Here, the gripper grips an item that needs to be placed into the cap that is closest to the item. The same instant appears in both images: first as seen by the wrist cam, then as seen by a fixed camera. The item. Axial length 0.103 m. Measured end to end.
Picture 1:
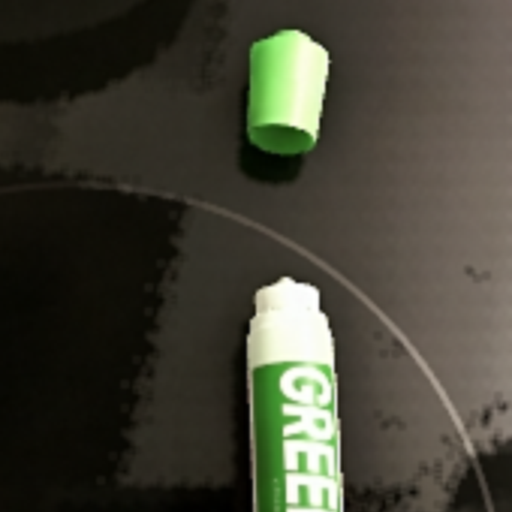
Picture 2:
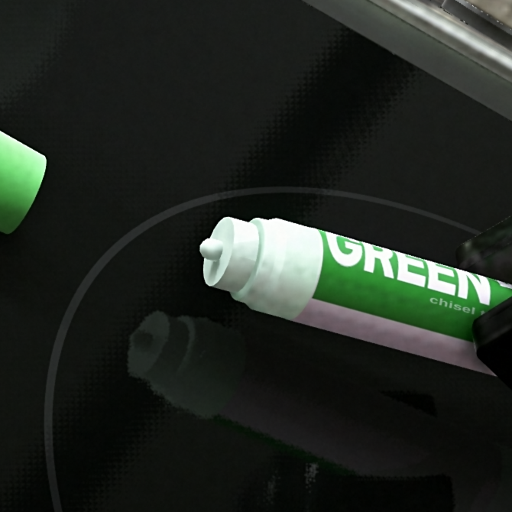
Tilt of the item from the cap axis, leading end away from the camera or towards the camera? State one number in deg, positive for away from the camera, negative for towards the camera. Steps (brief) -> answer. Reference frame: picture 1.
If it were straight, the item would be seen about 72° from end-on
It's seen about 69° from end-on
Its back end leans 72 - 69 = 3° towards the camera, so its leading end points away from the camera
=> +3

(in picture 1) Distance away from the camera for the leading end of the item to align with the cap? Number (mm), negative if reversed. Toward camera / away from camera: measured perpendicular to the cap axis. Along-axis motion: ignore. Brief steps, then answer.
Picture 1: leading end at [285, 278], cap at [281, 139]
Picture 2: leading end at [200, 246], cap at [25, 195]
Let g be the gap along the axis, d the offset away from picture 1's camera, and s the offset to the right in picture 1
s ≈ 4.4 mm
In picture 1 it looks 29.5 mm out along the axis: 0.9 g + 0.45 d - 0.01 s = 29.5
In picture 2 it looks -5.5 mm across the axis (down is positive): 0.72 d - 0.69 s = -5.5
Solving: g = 34.5 mm, d = -3.4 mm
=> +3.4

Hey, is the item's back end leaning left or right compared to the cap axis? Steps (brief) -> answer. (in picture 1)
Leading end at [285, 278]
30 mm back along its center line: [293, 414]
If it were straight, that would be at [268, 415]
The difference has a component of 24.7 px right
At about 4.83 px/mm, that's 24.7 / 4.83 = 5.1 mm
Its back end leans asin(5.1 / 30) = 10° that way, so its leading end points left
=> Right
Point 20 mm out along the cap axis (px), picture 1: [271, 218]
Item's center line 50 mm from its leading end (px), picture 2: [435, 311]
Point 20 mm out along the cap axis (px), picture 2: [120, 240]
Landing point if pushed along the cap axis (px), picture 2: [37, 167]
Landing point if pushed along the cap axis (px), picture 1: [300, 135]

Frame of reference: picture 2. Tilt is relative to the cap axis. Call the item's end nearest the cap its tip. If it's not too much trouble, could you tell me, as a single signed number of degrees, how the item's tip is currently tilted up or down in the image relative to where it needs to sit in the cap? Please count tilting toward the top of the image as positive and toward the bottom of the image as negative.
-10°

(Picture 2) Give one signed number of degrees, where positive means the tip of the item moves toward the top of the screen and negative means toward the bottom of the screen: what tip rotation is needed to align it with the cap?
10

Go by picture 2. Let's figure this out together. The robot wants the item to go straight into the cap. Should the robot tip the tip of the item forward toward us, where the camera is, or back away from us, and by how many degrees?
Back away from us, 4 degrees.

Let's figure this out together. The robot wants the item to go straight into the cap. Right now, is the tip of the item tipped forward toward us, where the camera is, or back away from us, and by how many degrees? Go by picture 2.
Forward toward us, 4 degrees.

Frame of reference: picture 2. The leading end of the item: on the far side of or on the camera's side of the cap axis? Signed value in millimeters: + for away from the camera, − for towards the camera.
+0.8
